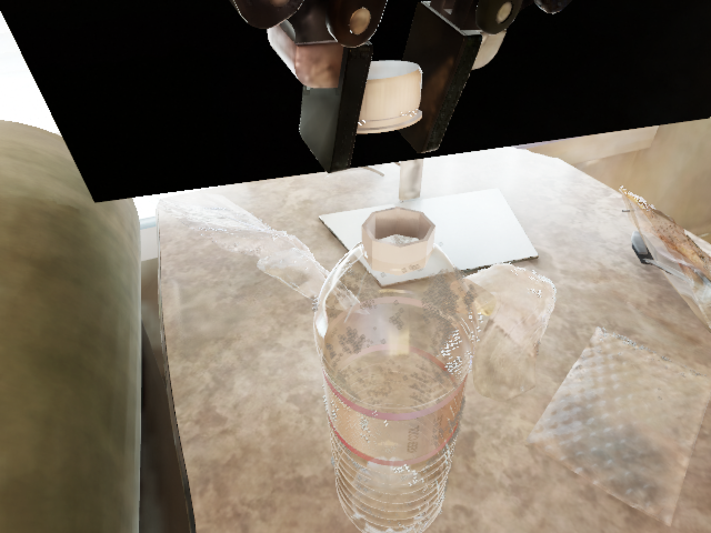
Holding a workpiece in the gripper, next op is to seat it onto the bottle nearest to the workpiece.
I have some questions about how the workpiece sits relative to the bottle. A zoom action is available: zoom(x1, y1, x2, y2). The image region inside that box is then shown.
zoom(250, 0, 530, 280)
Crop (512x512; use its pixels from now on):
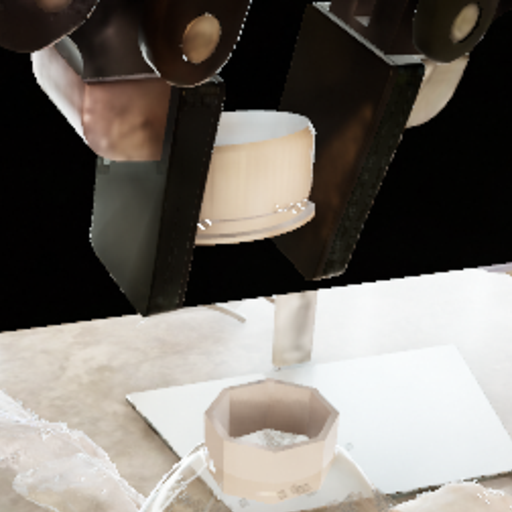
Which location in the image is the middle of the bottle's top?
(271, 412)
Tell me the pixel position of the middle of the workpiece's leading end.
(225, 217)
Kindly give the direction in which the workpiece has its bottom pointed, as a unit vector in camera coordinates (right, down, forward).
[0.07, 0.82, 0.57]
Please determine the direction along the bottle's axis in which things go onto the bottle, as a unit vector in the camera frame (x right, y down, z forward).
[0.02, 0.78, 0.62]
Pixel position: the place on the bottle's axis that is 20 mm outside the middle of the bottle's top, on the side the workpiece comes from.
(276, 312)
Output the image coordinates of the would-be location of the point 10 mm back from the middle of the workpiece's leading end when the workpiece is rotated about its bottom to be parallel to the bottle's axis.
(225, 155)
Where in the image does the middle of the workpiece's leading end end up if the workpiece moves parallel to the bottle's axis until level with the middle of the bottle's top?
(224, 383)
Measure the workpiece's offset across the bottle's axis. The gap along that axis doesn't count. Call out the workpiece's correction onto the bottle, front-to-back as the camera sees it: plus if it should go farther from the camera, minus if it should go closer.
-10.1 mm
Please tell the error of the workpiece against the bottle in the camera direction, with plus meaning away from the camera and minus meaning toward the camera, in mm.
+10.1 mm
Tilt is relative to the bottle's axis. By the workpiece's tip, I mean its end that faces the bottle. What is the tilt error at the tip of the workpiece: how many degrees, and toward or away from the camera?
4° toward the camera
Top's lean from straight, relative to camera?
4° away from the camera.
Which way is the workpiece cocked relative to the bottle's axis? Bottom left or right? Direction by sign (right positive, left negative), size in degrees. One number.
3
